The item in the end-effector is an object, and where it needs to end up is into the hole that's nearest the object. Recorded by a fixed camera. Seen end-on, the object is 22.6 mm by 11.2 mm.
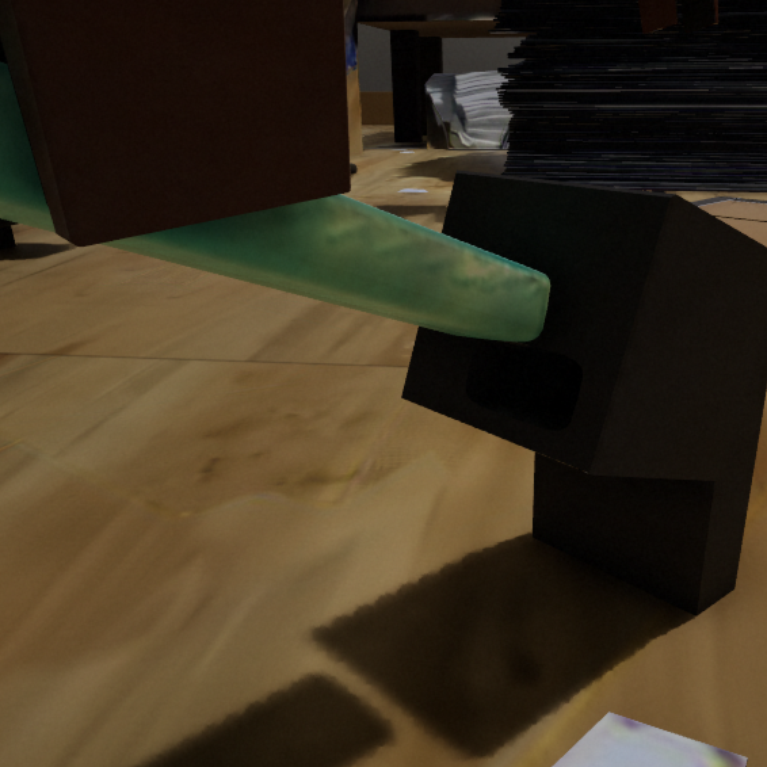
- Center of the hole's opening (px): (520, 381)
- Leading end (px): (497, 305)
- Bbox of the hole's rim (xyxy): [465, 337, 582, 430]
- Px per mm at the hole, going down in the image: 6.3
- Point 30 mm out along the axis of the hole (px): (376, 356)
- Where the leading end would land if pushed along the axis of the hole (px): (510, 309)
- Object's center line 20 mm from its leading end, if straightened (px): (404, 279)

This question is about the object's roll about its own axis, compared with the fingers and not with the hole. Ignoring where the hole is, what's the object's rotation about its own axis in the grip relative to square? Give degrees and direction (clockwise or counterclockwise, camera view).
11° counterclockwise

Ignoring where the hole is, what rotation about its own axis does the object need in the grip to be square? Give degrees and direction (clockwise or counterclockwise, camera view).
11° clockwise

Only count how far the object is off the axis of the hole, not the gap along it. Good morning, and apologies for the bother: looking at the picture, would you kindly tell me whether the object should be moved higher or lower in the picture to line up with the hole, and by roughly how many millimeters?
Lower, by 11 mm

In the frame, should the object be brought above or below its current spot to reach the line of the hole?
Below

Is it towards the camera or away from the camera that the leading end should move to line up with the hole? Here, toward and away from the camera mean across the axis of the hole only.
Towards

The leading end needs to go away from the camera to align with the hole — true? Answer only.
No

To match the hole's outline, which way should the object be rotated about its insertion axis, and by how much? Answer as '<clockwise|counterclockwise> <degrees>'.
clockwise 7

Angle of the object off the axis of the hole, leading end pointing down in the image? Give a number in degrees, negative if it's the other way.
+1

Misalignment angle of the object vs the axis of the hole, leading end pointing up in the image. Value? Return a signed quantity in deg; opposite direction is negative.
-1

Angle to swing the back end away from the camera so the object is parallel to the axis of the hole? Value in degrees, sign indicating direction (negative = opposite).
+1

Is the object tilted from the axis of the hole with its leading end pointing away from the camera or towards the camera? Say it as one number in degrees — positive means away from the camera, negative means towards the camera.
+1
